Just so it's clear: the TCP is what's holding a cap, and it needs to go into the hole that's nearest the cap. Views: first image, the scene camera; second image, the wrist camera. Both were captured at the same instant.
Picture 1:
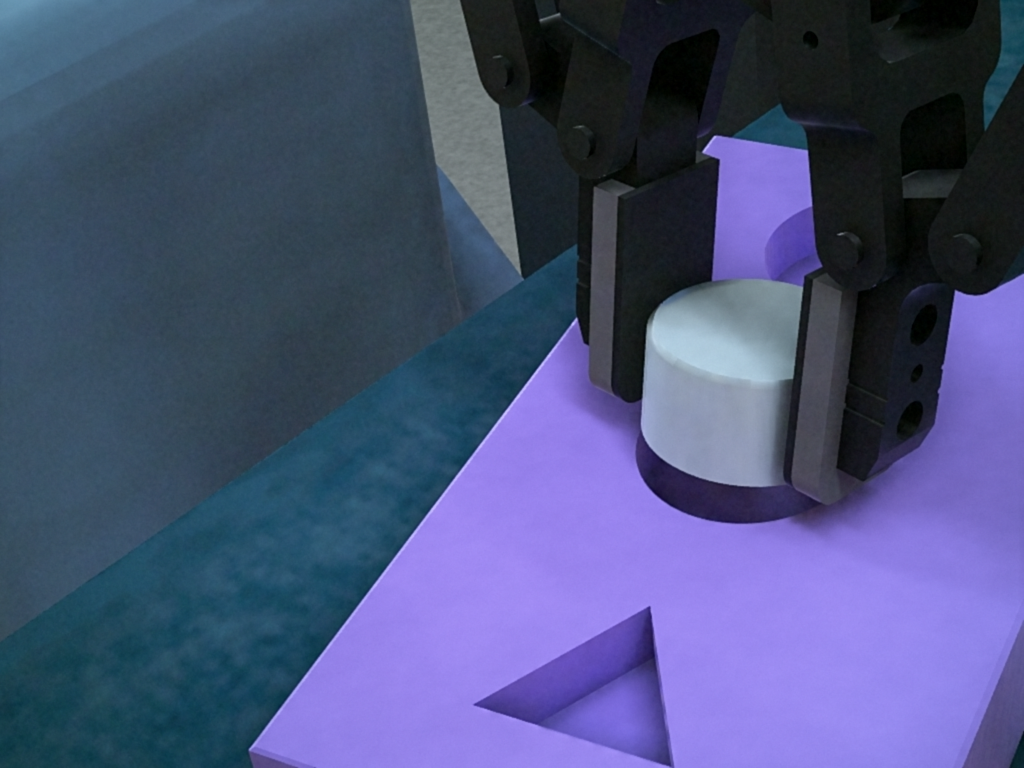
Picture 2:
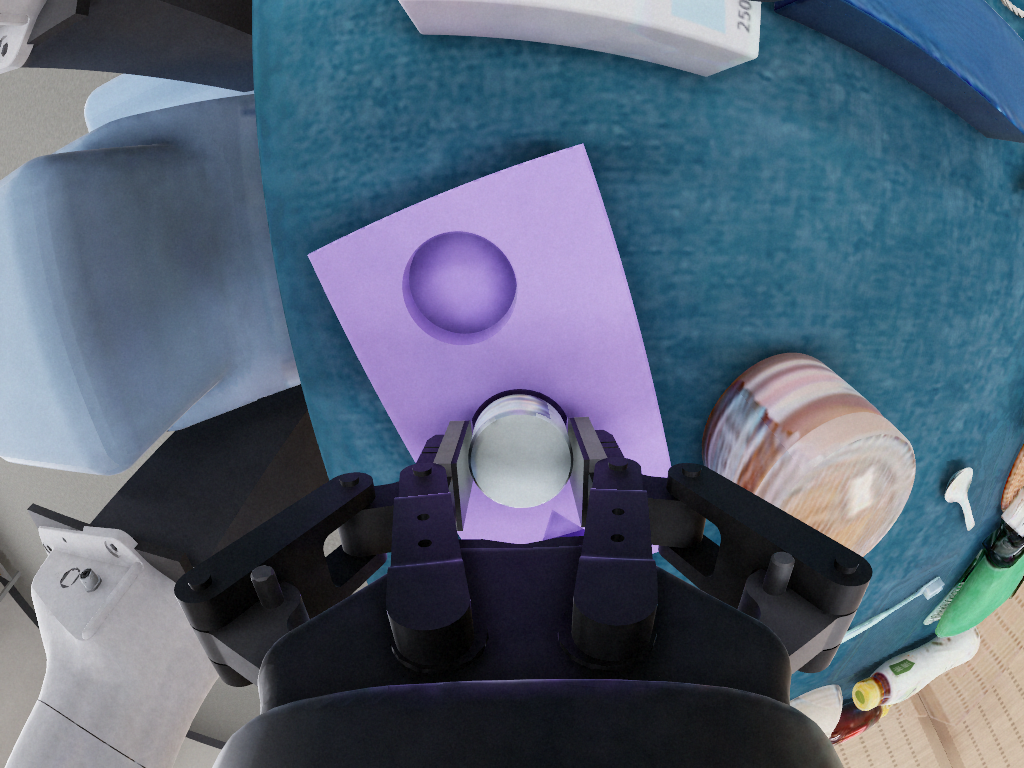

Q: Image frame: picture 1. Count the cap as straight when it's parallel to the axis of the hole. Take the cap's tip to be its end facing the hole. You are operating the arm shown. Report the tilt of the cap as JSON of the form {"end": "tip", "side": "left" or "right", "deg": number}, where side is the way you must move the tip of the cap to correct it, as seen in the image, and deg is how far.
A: {"end": "tip", "side": "right", "deg": 7}
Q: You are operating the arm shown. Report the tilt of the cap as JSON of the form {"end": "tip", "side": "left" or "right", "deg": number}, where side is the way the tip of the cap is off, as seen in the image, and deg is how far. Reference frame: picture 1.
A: {"end": "tip", "side": "left", "deg": 7}
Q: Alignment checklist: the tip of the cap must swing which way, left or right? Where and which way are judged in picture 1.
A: right
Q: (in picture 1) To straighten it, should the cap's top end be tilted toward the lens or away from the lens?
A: Toward the lens, 8 degrees.
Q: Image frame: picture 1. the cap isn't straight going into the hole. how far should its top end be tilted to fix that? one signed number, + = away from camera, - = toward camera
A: -8°
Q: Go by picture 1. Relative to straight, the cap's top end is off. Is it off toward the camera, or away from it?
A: away
